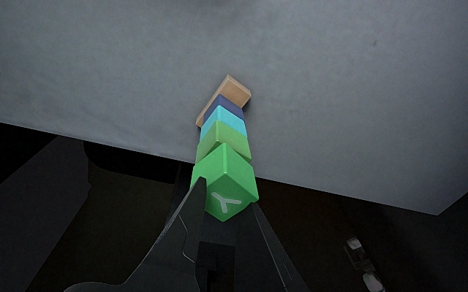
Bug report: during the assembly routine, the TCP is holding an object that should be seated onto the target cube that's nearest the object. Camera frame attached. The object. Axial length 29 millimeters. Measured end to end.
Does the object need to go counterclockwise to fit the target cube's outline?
Yes
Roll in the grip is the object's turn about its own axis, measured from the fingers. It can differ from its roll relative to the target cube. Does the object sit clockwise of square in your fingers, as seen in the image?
Yes
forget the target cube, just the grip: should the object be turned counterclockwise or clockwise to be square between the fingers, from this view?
counterclockwise
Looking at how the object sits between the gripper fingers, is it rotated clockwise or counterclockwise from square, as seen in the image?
Clockwise
